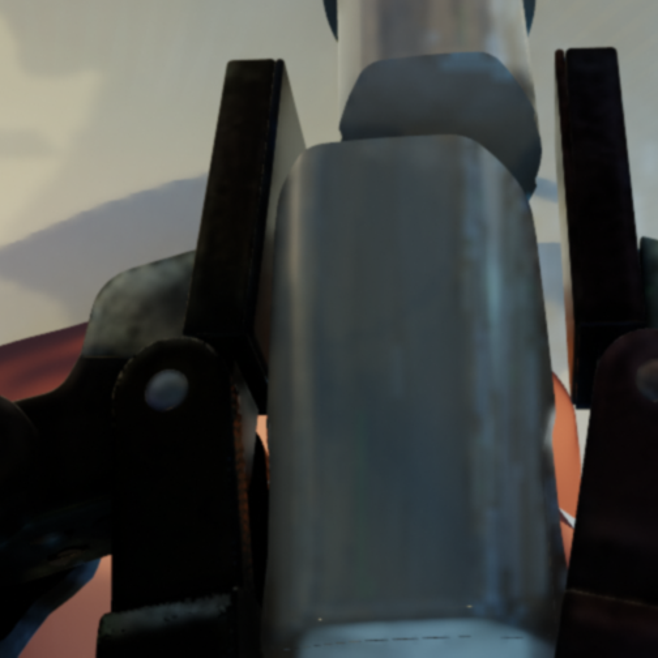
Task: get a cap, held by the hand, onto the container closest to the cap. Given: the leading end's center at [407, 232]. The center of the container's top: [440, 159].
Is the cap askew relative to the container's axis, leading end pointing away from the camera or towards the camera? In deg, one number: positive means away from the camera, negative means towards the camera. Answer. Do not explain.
-5.8
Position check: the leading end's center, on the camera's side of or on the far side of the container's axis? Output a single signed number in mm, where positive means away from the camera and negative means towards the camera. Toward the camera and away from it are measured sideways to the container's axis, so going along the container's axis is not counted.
-1.6
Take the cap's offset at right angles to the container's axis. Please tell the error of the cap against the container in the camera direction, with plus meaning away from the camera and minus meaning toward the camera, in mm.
-1.6 mm
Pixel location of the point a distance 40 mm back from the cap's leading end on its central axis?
[418, 621]
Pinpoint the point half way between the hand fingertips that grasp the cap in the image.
[426, 93]
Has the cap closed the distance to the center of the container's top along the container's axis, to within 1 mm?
No
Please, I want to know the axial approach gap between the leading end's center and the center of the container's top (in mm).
10.8 mm
